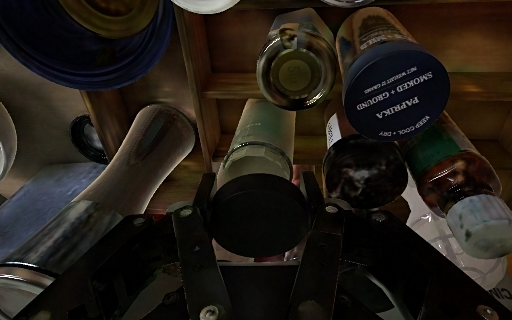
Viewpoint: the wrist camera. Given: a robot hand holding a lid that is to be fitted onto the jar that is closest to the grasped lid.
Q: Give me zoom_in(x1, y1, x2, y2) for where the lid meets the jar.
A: zoom_in(200, 80, 380, 260)
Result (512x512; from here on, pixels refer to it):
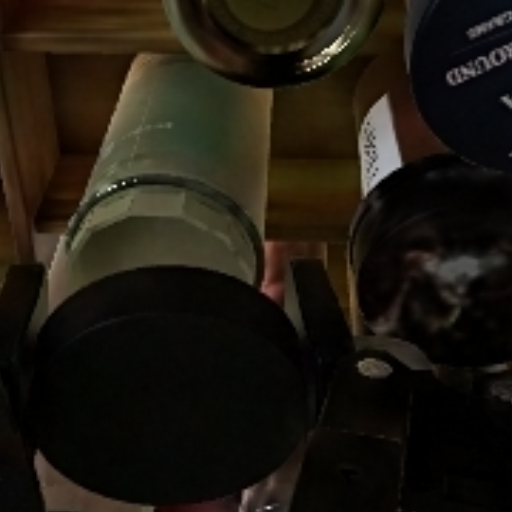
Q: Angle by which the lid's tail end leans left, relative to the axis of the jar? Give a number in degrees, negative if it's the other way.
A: -8
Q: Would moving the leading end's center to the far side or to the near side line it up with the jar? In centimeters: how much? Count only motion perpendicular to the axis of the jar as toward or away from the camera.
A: Far side, 1.40 cm
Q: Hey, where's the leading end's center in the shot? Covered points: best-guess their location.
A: [167, 370]
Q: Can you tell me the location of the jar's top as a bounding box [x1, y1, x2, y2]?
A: [67, 209, 253, 357]
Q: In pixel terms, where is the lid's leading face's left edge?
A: [31, 357]
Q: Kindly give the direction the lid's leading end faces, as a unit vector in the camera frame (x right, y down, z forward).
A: [-0.01, -0.59, 0.81]
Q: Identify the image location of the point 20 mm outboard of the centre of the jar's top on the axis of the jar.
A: [146, 347]
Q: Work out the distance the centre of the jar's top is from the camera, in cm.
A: 20.5 cm
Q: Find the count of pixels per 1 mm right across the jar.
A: 4.4
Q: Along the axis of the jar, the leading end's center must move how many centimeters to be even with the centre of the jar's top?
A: 3.95 cm
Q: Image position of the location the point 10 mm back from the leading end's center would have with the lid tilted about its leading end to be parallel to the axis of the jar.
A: [160, 410]
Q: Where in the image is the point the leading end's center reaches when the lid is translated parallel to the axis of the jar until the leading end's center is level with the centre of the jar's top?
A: [189, 244]
